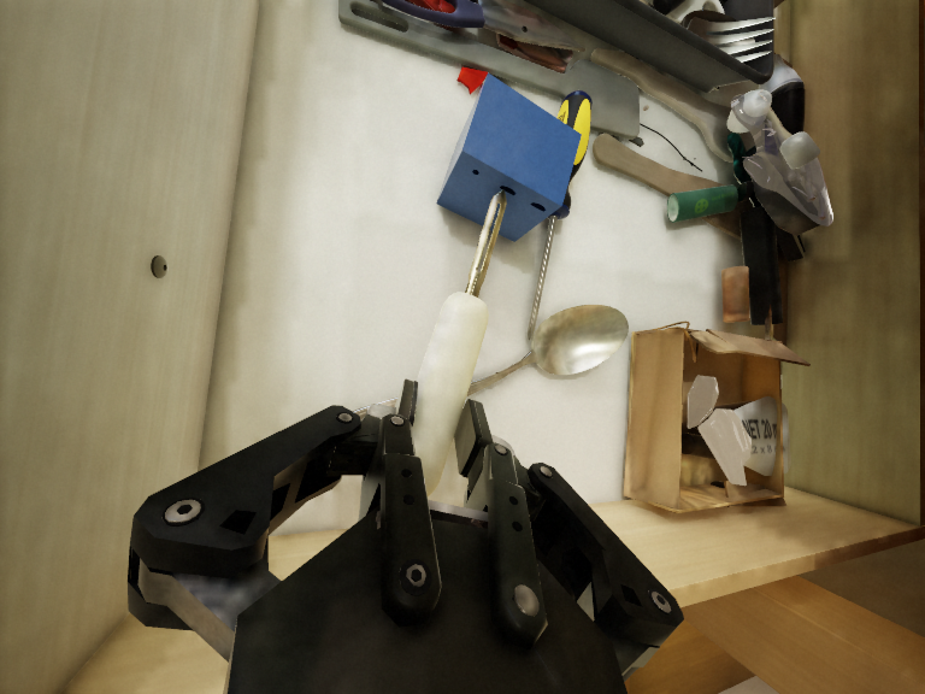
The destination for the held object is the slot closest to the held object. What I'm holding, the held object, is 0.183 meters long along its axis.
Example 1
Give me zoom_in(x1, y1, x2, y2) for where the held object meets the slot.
zoom_in(430, 140, 560, 270)
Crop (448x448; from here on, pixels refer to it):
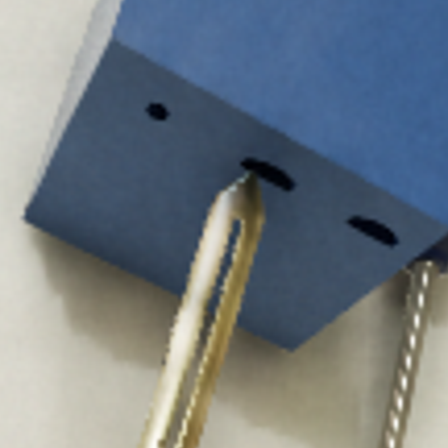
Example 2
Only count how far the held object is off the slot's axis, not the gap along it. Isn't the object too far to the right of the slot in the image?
No
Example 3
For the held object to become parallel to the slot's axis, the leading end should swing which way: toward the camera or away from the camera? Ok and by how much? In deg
0.7 deg away
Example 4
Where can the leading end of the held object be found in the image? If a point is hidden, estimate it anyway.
(253, 172)
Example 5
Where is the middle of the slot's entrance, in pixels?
(270, 173)
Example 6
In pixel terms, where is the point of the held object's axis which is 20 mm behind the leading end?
(220, 274)
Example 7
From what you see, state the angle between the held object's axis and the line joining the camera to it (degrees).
54.6
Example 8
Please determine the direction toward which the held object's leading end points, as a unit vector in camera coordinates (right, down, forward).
[0.30, -0.95, 0.13]
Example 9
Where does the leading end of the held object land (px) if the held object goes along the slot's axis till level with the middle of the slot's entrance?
(256, 162)
